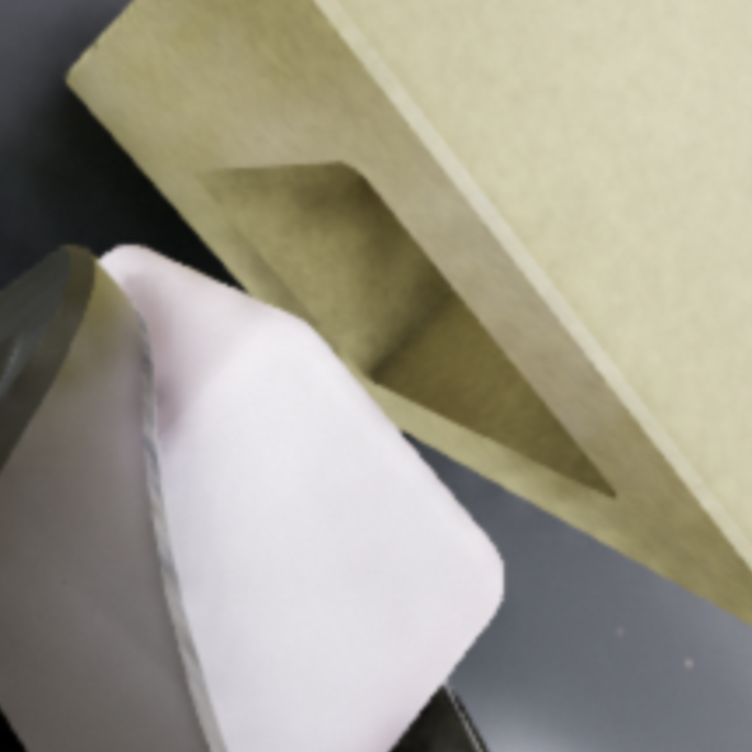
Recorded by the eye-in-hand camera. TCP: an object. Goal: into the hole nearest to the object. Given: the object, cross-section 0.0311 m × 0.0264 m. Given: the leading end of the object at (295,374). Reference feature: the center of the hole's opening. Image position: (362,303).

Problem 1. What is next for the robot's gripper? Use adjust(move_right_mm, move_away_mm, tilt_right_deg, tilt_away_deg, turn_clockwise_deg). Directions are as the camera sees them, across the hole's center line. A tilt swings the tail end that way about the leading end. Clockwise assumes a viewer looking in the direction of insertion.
adjust(-0.1, 0.0, -1, 1, -6)
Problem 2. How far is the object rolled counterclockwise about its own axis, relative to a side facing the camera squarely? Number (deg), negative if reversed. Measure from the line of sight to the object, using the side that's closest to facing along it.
-31.8
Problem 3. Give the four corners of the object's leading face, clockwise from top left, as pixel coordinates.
(132,231), (298,301), (527,577), (294,414)
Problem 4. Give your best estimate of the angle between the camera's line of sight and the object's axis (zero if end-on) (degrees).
81.6 deg
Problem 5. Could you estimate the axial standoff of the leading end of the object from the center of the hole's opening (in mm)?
8 mm
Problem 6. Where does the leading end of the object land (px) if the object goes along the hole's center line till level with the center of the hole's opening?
(363,304)
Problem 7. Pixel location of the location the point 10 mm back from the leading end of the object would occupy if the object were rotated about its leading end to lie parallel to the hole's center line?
(201,472)
